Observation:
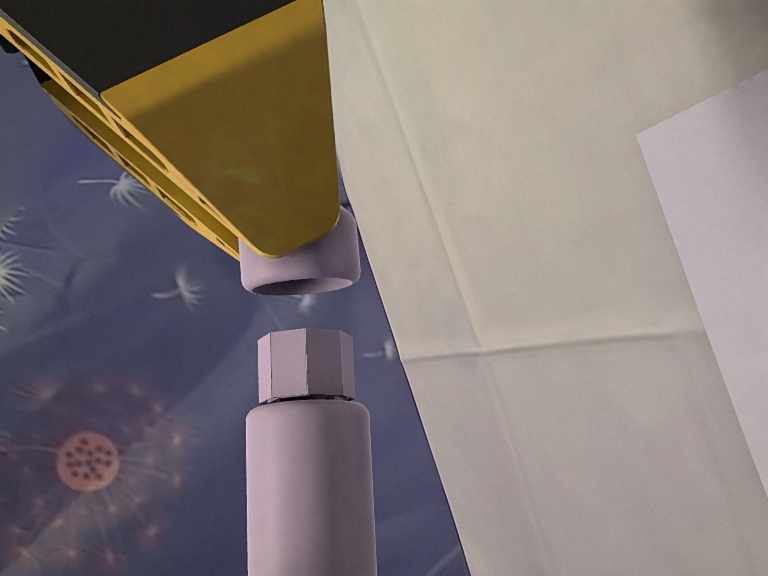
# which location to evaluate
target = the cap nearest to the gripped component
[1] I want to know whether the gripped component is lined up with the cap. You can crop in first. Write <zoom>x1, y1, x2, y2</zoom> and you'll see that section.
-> <zoom>110, 146, 540, 576</zoom>
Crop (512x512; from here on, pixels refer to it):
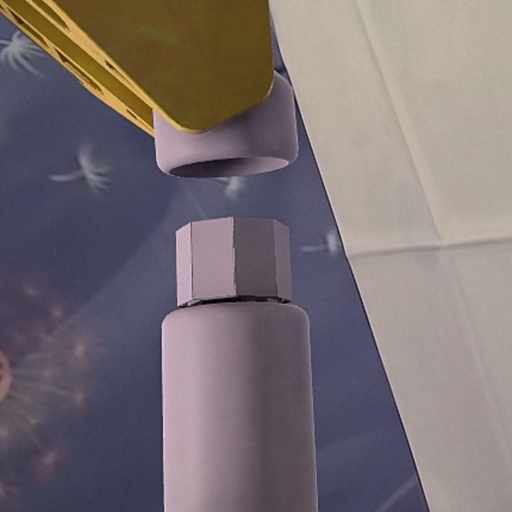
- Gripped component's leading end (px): (232, 229)
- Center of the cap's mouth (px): (229, 167)
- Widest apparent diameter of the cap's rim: 121 px
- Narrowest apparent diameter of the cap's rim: 18 px
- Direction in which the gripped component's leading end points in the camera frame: [-0.05, -0.96, 0.26]
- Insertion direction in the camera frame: [-0.10, -0.99, 0.14]
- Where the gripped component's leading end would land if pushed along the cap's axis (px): (227, 167)

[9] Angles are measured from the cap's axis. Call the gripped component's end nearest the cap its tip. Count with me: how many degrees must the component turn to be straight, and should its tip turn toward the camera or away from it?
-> 7 degrees, toward the camera.
